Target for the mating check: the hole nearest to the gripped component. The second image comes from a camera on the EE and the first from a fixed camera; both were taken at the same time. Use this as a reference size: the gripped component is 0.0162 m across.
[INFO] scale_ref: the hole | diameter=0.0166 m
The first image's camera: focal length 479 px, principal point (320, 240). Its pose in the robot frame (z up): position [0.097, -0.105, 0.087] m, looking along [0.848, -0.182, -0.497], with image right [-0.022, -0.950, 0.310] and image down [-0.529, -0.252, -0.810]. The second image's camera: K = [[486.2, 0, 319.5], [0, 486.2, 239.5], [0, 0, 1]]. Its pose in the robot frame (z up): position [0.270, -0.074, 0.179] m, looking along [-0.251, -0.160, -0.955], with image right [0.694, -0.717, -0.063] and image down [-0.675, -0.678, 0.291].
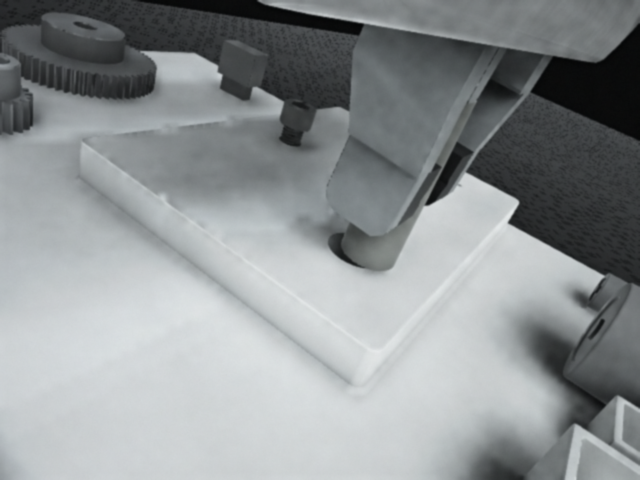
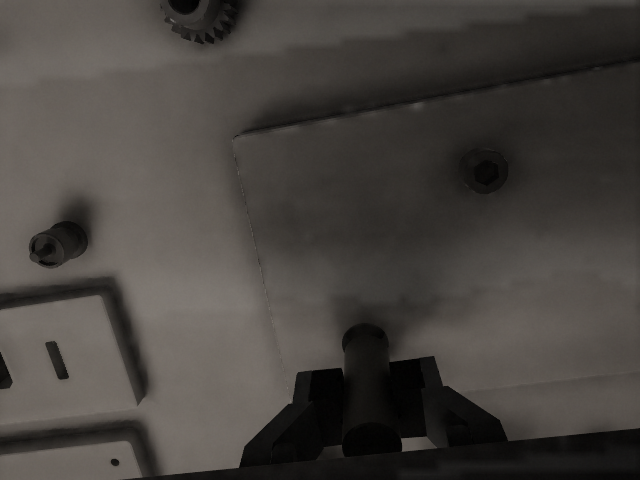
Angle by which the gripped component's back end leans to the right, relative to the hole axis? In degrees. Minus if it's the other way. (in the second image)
0

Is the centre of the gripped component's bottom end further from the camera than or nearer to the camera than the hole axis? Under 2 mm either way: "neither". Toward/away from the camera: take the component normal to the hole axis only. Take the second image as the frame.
further

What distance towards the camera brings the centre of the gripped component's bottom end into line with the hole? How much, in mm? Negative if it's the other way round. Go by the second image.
+3.6

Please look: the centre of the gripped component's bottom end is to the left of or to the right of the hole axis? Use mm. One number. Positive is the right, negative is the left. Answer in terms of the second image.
+0.3
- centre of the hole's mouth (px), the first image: (356, 249)
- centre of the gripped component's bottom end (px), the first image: (367, 254)
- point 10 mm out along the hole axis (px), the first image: (368, 220)
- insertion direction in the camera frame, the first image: [-0.31, 0.81, 0.50]
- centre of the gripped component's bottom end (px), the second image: (366, 354)
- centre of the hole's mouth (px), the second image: (365, 344)
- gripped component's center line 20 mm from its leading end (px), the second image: (368, 386)
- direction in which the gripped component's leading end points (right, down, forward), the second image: [0.06, -0.30, 0.95]
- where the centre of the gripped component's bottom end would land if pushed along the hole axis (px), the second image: (366, 353)
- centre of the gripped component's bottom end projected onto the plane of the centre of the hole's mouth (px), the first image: (366, 256)
